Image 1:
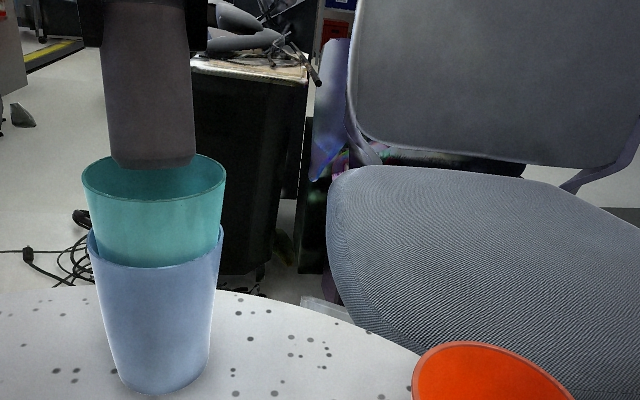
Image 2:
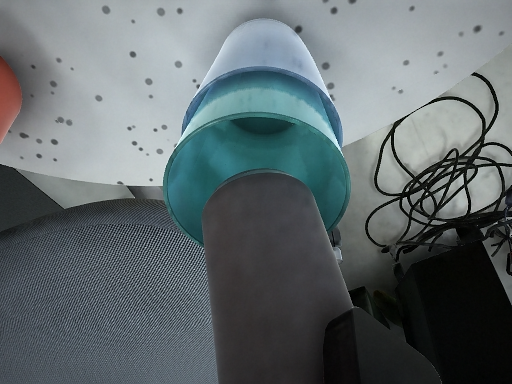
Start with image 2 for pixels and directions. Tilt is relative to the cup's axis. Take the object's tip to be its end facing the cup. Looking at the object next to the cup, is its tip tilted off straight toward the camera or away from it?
Its tip is tilted off toward the camera.
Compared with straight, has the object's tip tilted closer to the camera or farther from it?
Closer to the camera.
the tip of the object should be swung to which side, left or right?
right
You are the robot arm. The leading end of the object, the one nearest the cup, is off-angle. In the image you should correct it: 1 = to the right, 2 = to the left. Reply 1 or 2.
1
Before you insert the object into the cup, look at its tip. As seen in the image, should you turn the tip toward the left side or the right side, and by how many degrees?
The right side, 12 degrees
